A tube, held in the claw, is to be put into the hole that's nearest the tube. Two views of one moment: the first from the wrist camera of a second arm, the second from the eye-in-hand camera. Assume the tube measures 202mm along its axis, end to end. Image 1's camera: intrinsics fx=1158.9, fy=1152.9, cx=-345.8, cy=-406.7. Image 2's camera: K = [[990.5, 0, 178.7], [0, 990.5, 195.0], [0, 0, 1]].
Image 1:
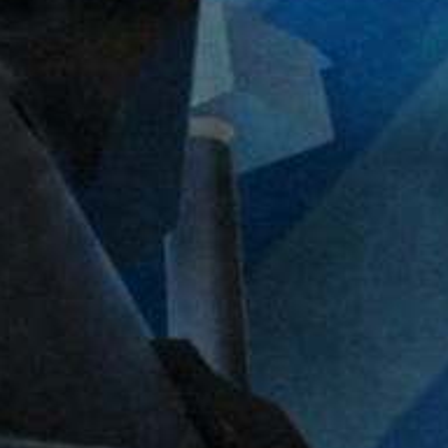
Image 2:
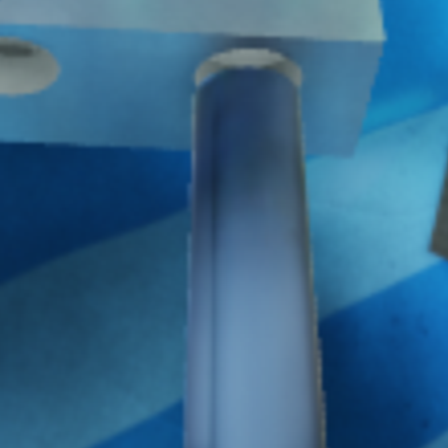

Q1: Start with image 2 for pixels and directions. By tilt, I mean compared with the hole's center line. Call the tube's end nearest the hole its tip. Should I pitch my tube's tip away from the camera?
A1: No.

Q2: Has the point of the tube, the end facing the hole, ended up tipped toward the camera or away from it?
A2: Away from it
